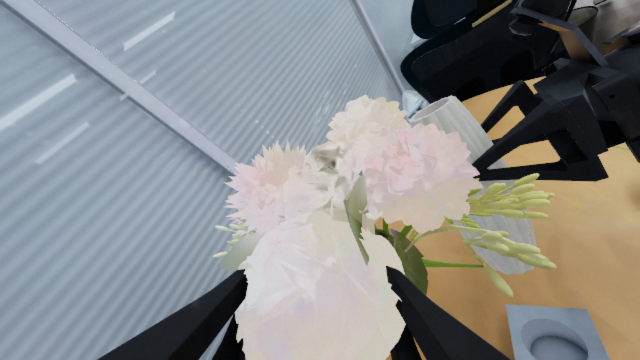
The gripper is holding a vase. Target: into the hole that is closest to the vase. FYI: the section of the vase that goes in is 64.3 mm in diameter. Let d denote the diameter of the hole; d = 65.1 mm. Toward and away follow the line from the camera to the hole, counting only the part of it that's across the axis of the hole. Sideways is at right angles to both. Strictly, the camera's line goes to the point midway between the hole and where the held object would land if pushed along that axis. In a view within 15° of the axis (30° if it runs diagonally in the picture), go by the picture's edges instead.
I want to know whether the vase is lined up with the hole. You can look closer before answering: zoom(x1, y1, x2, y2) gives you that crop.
zoom(440, 160, 640, 360)
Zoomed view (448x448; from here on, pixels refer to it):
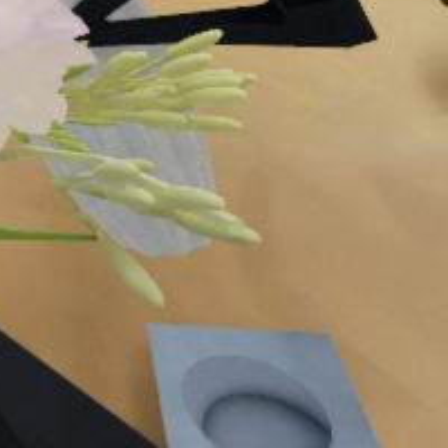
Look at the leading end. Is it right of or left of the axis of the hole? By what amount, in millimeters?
right, 4.2 mm
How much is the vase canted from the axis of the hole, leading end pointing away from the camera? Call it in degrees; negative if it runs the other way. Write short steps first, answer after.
If it were straight, the vase would be seen about 44° from end-on
It's seen about 43° from end-on
Its rear end leans 44 - 43 = 1° closer to the camera, so its leading end points farther from the camera
So: 1
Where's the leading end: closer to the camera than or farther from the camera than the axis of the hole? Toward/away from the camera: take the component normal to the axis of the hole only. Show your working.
Leading end at (157, 220), hole at (249, 407)
Gap along the axis ≈ 154.1 mm
Pushed straight in, it lands at (252, 396)
Its miss has a component of 11.6 px farther from the camera
Scale that way ≈ 1.95 px/mm
Offset = 11.6 / 1.95 = 5.9 mm
So: farther
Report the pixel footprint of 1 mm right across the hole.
2.1
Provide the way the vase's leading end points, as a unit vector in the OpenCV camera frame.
[0.57, 0.79, 0.21]
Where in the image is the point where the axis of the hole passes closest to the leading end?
(152, 229)
